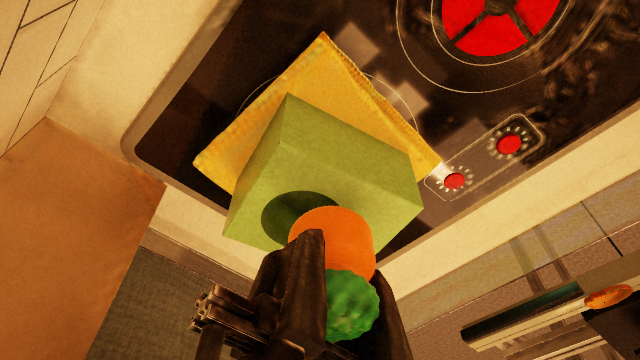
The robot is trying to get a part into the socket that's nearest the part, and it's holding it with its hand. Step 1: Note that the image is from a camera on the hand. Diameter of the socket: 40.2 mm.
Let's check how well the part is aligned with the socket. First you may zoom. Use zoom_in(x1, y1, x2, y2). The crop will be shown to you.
zoom_in(210, 100, 470, 360)
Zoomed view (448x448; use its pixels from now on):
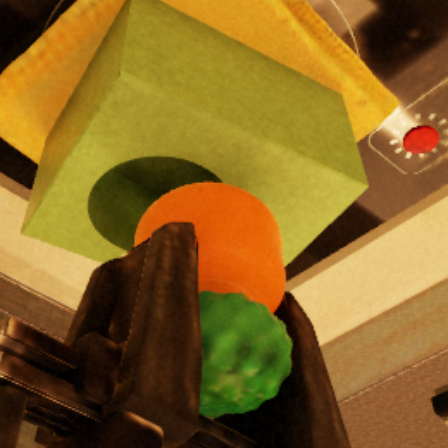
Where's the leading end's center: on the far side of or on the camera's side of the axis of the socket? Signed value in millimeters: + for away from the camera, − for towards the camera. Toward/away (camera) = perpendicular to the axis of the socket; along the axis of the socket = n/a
-5.9
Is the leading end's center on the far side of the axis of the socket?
No
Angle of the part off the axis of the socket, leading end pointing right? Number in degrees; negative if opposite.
0
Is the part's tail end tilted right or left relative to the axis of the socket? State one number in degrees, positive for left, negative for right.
0
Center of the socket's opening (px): (160, 210)
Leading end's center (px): (207, 227)
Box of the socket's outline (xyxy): [87, 156, 233, 258]
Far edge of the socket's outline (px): (161, 258)
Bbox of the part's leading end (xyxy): [142, 178, 272, 269]
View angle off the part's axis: 47 degrees
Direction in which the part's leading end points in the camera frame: [0.00, -0.63, 0.78]
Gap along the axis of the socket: 11.1 mm
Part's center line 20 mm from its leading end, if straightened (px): (208, 290)
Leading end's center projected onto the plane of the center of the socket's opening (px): (206, 196)
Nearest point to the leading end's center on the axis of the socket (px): (158, 241)
